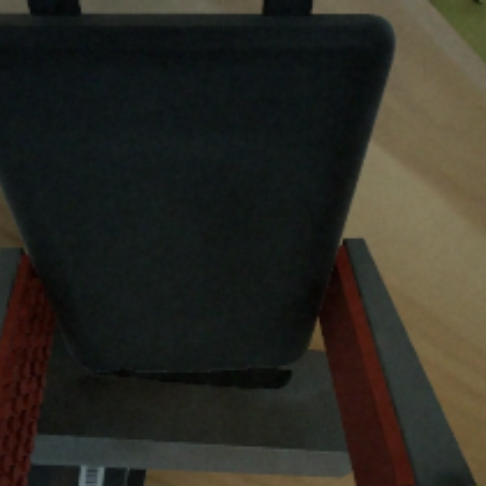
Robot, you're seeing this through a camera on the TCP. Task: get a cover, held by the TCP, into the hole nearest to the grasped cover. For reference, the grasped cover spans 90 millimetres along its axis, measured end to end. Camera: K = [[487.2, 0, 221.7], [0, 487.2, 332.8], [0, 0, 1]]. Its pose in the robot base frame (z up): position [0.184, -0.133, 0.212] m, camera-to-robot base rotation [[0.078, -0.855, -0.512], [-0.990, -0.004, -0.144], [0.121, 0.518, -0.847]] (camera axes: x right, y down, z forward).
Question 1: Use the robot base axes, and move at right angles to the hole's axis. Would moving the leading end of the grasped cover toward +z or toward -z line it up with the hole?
-z
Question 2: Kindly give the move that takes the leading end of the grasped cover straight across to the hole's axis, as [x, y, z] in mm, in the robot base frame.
[1.1, -2.0, -2.9]
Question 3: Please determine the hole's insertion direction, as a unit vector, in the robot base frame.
[-0.88, 0.15, -0.45]
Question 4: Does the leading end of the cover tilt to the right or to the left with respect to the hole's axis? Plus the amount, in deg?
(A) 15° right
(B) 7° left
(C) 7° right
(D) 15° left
A
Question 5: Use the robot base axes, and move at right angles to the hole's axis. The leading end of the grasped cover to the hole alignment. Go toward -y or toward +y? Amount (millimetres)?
-y, 2.0 mm
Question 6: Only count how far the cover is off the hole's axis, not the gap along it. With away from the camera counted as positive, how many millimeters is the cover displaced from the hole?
-3.6 mm
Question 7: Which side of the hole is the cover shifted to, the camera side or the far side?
The camera side, 3.6 mm.
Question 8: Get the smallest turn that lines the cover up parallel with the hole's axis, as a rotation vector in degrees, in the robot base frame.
[6, -4, -13]
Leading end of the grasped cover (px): (191, 364)
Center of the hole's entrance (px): (190, 371)
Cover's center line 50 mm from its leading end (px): (183, 229)
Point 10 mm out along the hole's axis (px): (197, 355)
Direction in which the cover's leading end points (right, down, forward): [-0.02, 0.59, 0.81]
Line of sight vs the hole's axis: 30°
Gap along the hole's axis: 10.1 mm
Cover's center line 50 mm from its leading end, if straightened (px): (246, 246)
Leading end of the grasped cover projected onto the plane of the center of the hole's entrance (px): (184, 380)
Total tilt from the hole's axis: 15°
